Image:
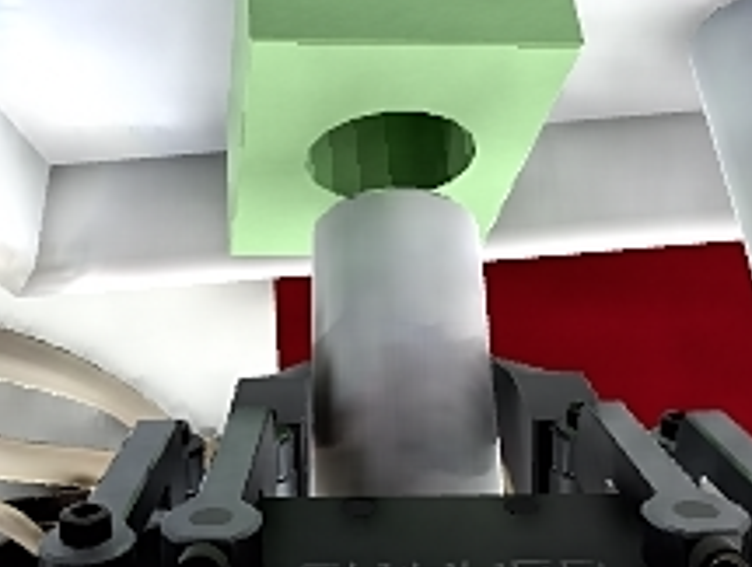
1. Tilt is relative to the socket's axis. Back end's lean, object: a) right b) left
b
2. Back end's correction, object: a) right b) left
a
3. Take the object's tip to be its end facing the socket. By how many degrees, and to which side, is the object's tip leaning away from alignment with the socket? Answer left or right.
3 degrees, right
